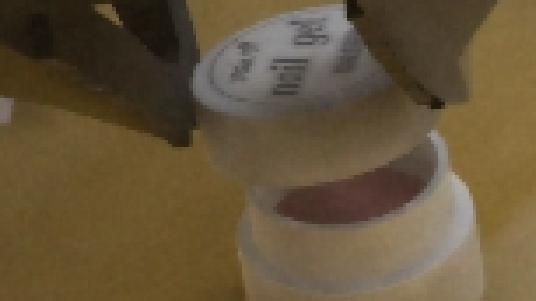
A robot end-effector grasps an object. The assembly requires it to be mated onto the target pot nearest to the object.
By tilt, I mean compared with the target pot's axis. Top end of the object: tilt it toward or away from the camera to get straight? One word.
toward

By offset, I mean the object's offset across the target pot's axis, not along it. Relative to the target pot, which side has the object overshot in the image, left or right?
Left

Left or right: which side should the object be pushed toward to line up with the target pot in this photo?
right

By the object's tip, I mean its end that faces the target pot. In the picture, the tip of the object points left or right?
right

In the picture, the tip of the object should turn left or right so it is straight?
left
